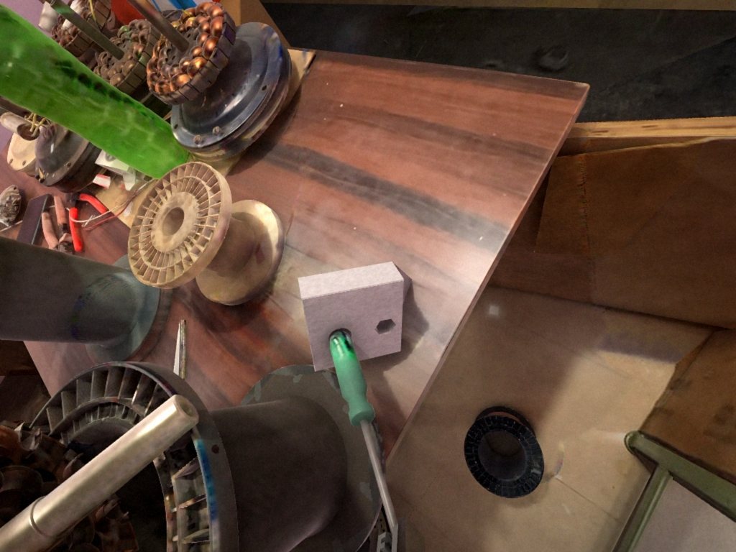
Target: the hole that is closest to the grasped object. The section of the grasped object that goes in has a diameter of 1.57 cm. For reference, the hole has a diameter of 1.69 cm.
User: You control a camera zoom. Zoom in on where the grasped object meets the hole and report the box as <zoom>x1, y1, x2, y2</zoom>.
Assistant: <zoom>280, 290, 400, 410</zoom>
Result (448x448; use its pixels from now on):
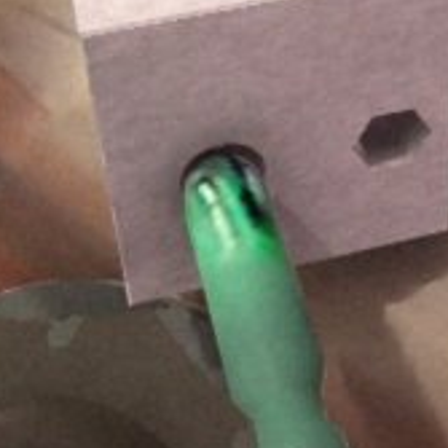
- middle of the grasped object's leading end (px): (219, 175)
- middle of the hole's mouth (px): (223, 176)
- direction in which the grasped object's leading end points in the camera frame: [-0.28, -0.52, 0.81]
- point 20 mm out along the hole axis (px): (245, 254)
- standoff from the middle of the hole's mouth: 2 mm
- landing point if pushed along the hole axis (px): (216, 167)

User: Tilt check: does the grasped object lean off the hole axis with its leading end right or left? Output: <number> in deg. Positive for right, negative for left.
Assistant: -0.6

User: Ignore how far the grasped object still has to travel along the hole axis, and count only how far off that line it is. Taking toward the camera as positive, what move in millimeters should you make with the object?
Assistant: -3 mm
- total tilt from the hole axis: 1.0 degrees
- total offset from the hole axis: 3 mm
